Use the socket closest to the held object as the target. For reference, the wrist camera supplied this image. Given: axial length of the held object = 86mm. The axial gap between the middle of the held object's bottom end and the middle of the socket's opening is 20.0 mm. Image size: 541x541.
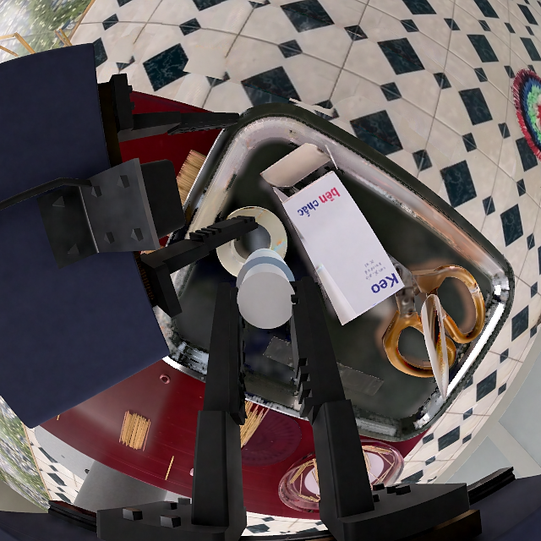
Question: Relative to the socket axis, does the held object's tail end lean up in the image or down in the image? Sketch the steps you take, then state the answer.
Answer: Leading end at (265, 266)
50 mm back along its center line: (265, 280)
If it were straight, that would be at (266, 291)
The difference has a component of 11.0 px up in the image
At about 2.34 px/mm, that's 11.0 / 2.34 = 4.7 mm
Its tail end leans asin(4.7 / 50) = 5° that way, so its leading end points down in the image
Answer: Up
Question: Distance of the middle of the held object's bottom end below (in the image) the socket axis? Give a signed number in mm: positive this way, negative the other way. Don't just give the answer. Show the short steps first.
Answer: Leading end at (265, 266), socket at (251, 243)
Gap along the axis ≈ 20.0 mm
Pushed straight in, it lands at (264, 259)
Its miss has a component of 16.1 px down in the image
Scale that way ≈ 1.5 px/mm
Offset = 16.1 / 1.5 = 10.7 mm
Answer: 10.7
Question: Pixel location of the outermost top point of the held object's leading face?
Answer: (264, 248)
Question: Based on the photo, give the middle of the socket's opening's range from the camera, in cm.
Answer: 18.0 cm
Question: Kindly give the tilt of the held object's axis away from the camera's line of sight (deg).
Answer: 7
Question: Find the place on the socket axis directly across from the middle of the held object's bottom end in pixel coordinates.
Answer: (249, 248)
